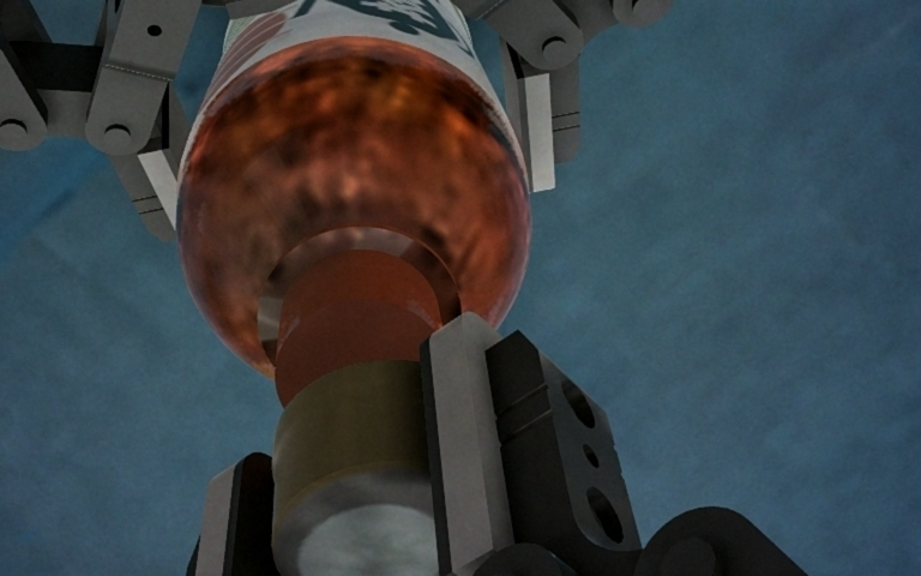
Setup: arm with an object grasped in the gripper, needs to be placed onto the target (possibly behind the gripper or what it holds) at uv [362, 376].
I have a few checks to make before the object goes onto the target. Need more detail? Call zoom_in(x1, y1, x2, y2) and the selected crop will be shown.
zoom_in(120, 156, 540, 576)
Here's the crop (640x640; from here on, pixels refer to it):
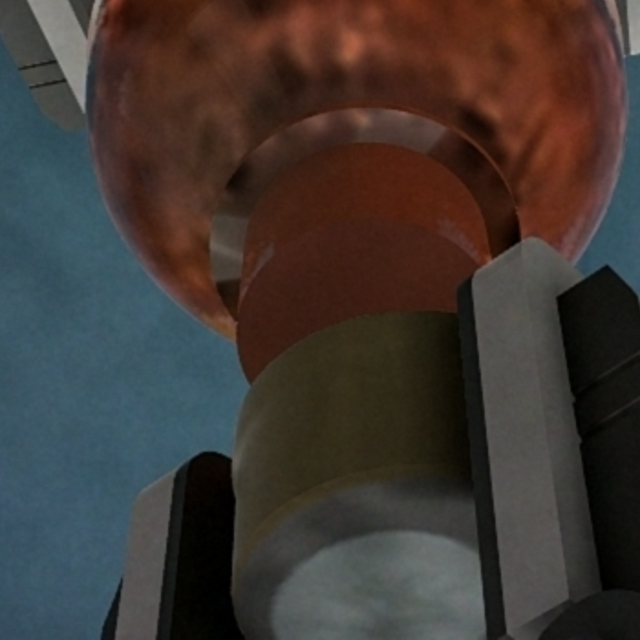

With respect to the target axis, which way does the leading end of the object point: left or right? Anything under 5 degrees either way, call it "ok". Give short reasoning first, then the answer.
Leading end at (413,440)
10 mm back along its center line: (416,529)
If it were straight, that would be at (419,509)
The difference has a component of 4.1 px left
At about 12.25 px/mm, that's 4.1 / 12.25 = 0.3 mm
Its back end leans asin(0.3 / 10) = 2° that way, so its leading end points right
Answer: ok

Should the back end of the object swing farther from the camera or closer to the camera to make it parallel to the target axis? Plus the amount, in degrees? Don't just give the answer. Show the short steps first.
If it were straight, the object would be seen about 34° from end-on
It's seen about 46° from end-on
Its back end leans 46 - 34 = 12° farther from the camera, so its leading end points closer to the camera
Answer: 12 degrees closer

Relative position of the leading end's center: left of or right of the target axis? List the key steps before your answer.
Leading end at (413,440), target at (370,336)
Gap along the axis ≈ 15.1 mm
Pushed straight on, it lands at (406,349)
Its miss has a component of 35.3 px right
Scale that way ≈ 10.62 px/mm
Offset = 35.3 / 10.62 = 3.3 mm
Answer: Right

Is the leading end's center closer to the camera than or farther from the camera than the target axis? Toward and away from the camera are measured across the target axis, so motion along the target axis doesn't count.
Farther

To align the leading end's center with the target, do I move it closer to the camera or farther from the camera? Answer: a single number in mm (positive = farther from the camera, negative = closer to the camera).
-1.7
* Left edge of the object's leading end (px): (235,449)
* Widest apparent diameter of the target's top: 266 px
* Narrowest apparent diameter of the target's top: 227 px
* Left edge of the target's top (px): (235,345)
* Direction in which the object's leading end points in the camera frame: [-0.07, -0.62, 0.78]
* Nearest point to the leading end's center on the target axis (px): (374,426)
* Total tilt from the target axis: 12 degrees
